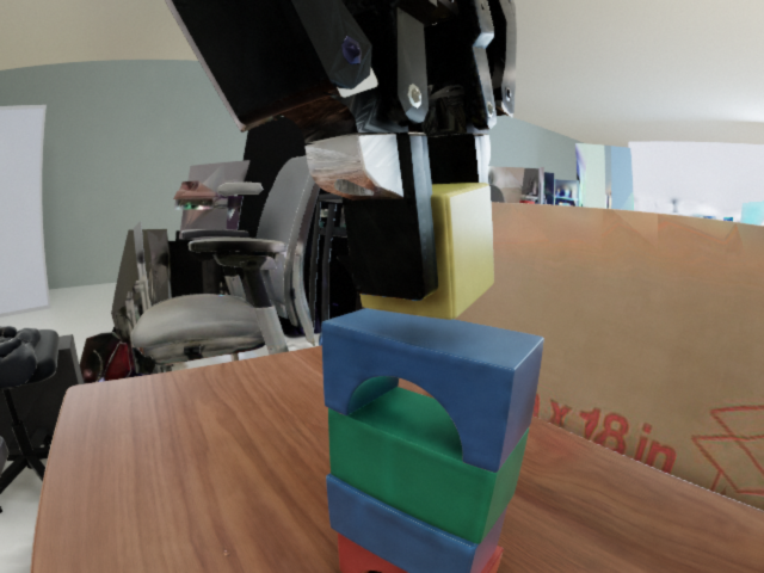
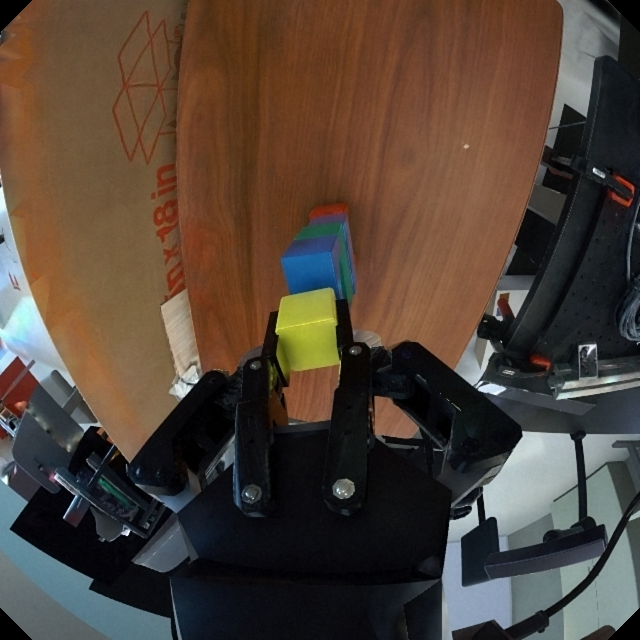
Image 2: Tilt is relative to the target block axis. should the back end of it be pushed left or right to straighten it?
left
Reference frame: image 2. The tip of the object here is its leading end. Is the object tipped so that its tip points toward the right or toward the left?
Its tip points toward the left.
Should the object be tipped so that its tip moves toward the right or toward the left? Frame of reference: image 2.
Its tip should move toward the right.
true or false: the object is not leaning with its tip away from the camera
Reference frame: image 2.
false
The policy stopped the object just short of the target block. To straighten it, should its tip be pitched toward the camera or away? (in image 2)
Its tip should be pitched toward the camera.
